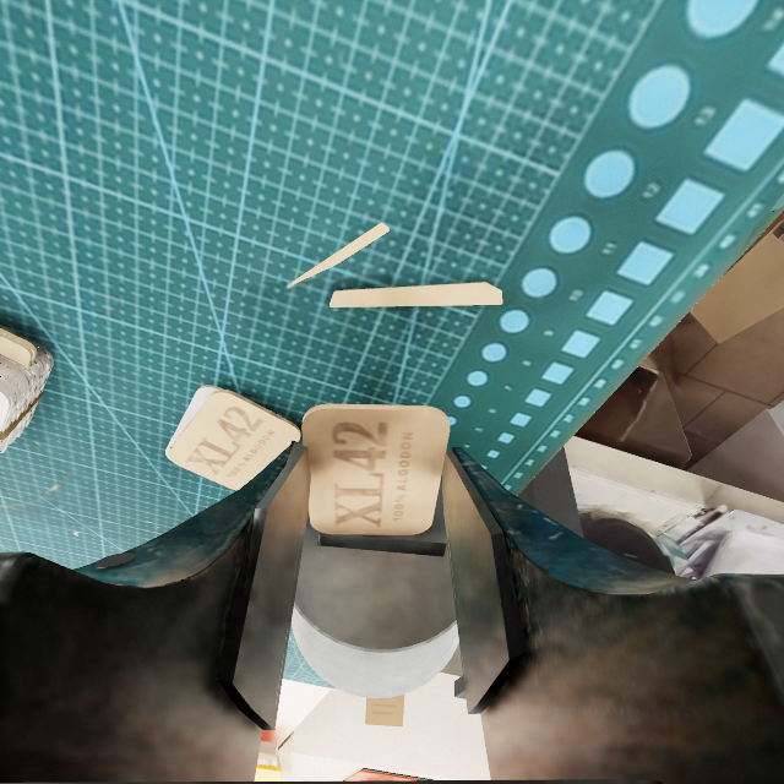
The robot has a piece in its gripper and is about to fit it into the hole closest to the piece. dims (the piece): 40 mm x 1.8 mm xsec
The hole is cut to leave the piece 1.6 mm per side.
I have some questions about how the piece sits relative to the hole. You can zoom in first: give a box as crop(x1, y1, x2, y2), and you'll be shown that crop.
crop(210, 300, 520, 610)
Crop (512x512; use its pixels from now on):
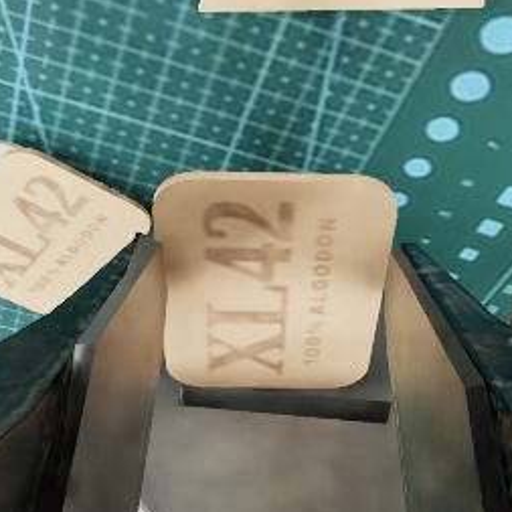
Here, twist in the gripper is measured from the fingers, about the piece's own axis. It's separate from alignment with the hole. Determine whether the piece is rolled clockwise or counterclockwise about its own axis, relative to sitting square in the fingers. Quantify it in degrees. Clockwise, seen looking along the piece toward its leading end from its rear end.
Counterclockwise, 0.8 degrees
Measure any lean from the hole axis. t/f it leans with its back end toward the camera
false
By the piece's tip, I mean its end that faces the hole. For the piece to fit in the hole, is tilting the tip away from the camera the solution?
Yes
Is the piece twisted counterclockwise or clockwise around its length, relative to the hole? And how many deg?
Counterclockwise, 5.4 degrees
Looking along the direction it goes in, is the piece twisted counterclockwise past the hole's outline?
Yes.
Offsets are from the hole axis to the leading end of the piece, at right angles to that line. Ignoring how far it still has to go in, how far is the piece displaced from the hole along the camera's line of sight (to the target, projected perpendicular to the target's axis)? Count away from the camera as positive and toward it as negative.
+3.5 mm
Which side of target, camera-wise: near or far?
Far.
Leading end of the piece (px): (266, 383)
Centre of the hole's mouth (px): (285, 403)
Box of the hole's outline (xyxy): [177, 383, 392, 424]
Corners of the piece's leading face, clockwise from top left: (184, 379), (348, 380), (349, 388), (183, 387)
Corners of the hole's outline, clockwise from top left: (181, 383), (392, 401), (392, 424), (177, 405)
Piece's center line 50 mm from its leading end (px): (275, 215)
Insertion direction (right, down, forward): [-0.05, 0.72, 0.69]
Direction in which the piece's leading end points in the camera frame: [-0.06, 0.74, 0.67]
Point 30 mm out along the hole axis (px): (292, 317)
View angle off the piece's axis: 32.4 degrees
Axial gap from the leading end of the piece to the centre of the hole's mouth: 1.3 mm
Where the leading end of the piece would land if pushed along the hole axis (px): (266, 387)
